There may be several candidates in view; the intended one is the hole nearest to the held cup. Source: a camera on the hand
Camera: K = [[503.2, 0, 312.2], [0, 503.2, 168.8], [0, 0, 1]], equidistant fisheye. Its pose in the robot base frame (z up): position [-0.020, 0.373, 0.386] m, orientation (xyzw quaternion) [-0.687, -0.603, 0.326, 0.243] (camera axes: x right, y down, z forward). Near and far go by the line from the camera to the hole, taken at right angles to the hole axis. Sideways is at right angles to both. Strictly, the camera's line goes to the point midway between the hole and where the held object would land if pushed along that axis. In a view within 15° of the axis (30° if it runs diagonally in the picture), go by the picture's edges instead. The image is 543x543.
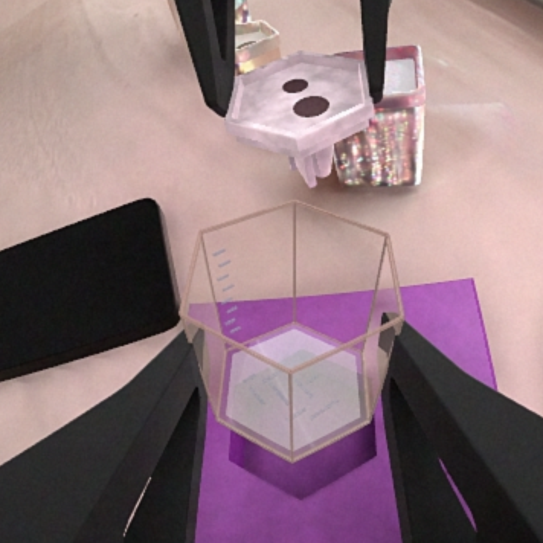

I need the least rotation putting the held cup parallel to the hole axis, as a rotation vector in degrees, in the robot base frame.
[11, 9, 0]
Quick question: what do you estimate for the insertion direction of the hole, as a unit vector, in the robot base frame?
[0.00, 0.00, -1.00]
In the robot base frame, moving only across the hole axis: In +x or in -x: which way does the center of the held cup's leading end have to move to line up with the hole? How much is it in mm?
5.3 mm +x
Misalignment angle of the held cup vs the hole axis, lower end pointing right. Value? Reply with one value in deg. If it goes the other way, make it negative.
-13
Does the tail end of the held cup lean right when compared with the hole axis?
Yes
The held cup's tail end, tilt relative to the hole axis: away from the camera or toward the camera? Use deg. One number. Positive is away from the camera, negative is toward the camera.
+4
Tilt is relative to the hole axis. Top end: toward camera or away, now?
away
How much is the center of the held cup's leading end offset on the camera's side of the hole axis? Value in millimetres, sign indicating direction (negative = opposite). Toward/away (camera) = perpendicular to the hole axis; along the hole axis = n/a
-4.7
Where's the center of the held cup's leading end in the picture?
(293, 387)
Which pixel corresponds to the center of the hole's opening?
(301, 420)
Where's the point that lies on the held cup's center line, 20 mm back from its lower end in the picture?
(293, 342)
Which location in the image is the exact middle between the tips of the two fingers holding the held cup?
(292, 340)
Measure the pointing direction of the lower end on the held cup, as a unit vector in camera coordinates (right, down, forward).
[-0.02, 0.83, 0.55]
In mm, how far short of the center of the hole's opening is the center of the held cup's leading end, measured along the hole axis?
11.9 mm
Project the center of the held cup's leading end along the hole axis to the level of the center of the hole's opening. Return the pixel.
(301, 403)
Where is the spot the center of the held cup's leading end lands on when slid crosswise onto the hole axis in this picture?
(293, 406)
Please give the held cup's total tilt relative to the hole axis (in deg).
14
